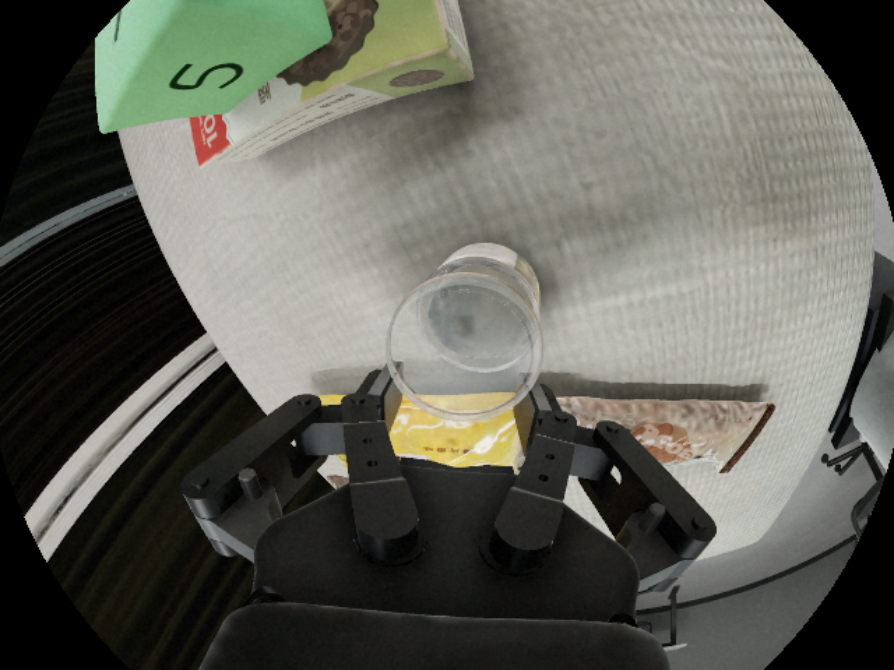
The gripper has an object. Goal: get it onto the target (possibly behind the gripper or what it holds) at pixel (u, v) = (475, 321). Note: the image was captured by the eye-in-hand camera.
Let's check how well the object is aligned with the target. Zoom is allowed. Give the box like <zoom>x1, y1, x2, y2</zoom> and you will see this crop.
<zoom>340, 130, 630, 420</zoom>
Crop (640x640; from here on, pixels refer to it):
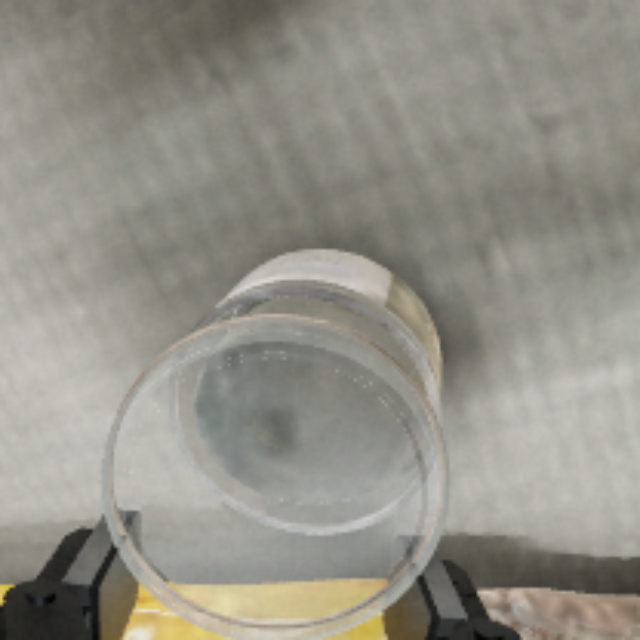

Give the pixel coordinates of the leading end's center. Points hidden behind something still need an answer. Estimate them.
(275, 485)

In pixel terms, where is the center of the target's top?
(300, 423)

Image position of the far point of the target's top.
(258, 524)

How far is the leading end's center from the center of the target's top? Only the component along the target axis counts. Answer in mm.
21.8 mm

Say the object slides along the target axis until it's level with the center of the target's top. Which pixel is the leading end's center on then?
(299, 426)

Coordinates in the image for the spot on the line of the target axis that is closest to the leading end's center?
(276, 481)

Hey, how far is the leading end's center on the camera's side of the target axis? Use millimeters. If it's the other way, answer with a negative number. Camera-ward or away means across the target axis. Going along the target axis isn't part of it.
-0.8

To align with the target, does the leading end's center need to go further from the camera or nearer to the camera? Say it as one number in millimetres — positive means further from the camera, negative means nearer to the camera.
-0.8

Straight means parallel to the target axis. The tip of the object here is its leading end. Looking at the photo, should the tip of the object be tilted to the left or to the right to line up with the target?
To the right.

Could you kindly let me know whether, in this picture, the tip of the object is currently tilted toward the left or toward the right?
The tip is tilted toward the left.

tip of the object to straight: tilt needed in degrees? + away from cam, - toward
-15°
